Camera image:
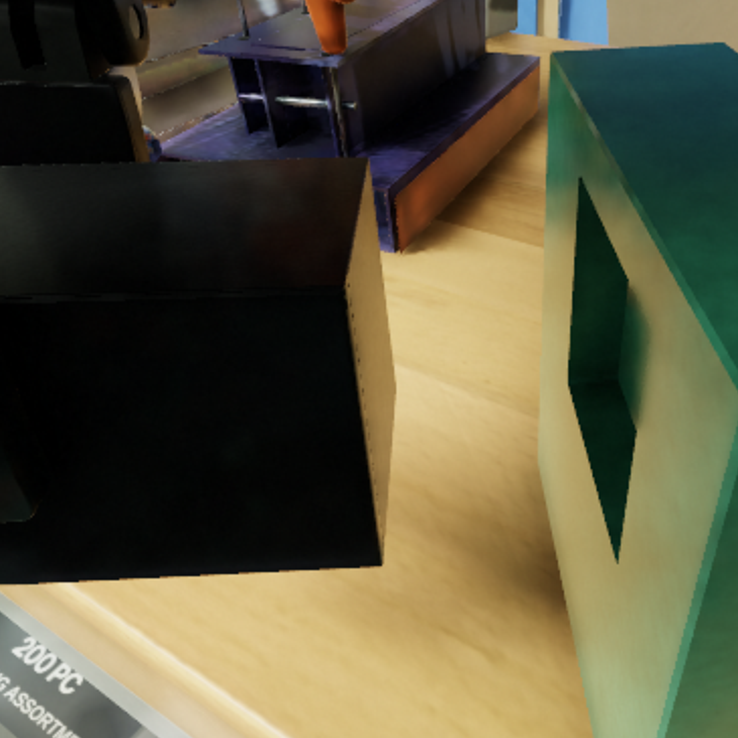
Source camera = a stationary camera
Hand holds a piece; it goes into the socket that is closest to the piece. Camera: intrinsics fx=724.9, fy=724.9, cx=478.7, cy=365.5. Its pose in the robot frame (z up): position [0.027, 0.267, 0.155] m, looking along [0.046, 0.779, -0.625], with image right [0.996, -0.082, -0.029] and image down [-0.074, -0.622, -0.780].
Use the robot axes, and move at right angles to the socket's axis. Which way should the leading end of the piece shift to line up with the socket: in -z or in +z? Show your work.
Move down in the image ≈ 4.5 mm, along [0.00, -0.62, -0.79]
Move away from the camera ≈ 8.3 mm, along [0.00, 0.79, -0.62]
z: 4.5 × -0.79 + 8.3 × -0.62 = -8.7 mm
=> -z

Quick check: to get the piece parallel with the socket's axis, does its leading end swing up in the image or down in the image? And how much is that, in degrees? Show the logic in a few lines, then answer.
Leading end at (378, 351)
50 mm back along its center line: (37, 370)
If it were straight, that would be at (34, 376)
The difference has a component of 5.7 px up in the image
At about 6.85 px/mm, that's 5.7 / 6.85 = 0.8 mm
Its tail end leans asin(0.8 / 50) = 1° that way, so its leading end points down in the image
=> 1° up

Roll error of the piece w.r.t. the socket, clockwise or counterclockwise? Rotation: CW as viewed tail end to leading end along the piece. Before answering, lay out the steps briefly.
Across its leading end, its midline runs from (360, 208) to (393, 464)
Matched to the socket, that would run from (359, 213) to (393, 457)
So it's rolled about 4° counterclockwise
=> Counterclockwise

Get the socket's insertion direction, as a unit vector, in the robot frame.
[1.00, 0.00, 0.00]

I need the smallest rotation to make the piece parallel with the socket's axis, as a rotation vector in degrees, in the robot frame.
[0, 0, 1]

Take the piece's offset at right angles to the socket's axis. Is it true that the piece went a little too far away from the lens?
No

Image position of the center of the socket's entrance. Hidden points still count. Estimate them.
(597, 364)

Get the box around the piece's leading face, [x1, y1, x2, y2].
[343, 154, 398, 569]

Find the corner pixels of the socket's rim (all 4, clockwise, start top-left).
(579, 173), (651, 328), (617, 566), (566, 384)

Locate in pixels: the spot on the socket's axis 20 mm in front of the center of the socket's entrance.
(475, 373)

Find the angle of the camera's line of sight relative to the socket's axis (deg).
78

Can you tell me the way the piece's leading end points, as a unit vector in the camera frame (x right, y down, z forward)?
[1.00, -0.06, 0.03]

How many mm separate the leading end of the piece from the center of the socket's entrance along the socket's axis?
34.4 mm

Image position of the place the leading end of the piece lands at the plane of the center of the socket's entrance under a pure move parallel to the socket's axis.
(607, 334)
